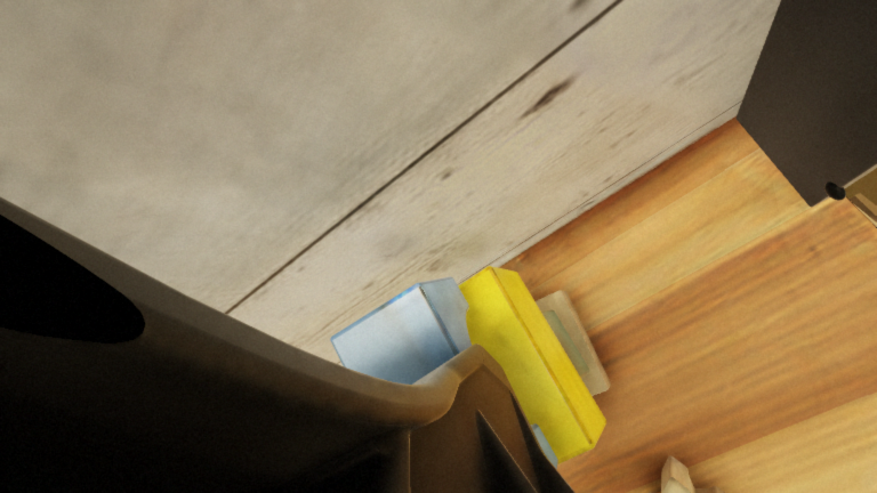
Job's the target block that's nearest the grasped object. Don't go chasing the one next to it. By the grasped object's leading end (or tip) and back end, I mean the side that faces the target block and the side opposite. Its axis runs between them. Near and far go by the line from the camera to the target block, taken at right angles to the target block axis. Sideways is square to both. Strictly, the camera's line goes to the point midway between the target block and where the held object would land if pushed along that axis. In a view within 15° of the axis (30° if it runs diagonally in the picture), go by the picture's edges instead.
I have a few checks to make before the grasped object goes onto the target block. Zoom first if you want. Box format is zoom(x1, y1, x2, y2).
zoom(260, 103, 650, 493)
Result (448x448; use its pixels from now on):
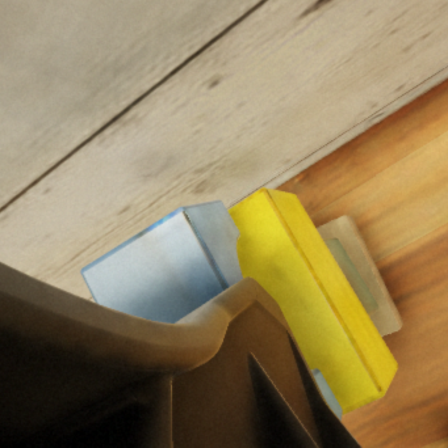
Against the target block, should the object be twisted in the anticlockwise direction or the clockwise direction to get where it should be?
anticlockwise
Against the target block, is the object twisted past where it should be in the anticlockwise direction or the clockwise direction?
clockwise
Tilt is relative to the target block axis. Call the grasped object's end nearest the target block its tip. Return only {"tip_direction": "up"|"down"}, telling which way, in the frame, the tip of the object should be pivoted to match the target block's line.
{"tip_direction": "down"}
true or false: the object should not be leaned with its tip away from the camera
true
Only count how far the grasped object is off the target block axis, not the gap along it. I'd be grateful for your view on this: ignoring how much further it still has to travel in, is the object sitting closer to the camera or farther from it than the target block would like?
farther
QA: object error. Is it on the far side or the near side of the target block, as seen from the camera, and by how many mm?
Far side, 10.2 mm
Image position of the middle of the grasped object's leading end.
(232, 325)
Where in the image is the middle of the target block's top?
(274, 308)
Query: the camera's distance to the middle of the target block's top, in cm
14.0 cm
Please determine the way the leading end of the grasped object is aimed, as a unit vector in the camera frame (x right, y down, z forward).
[0.32, 0.01, 0.95]
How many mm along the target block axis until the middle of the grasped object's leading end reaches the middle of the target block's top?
6.5 mm
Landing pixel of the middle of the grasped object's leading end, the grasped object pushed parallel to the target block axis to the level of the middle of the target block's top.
(242, 321)
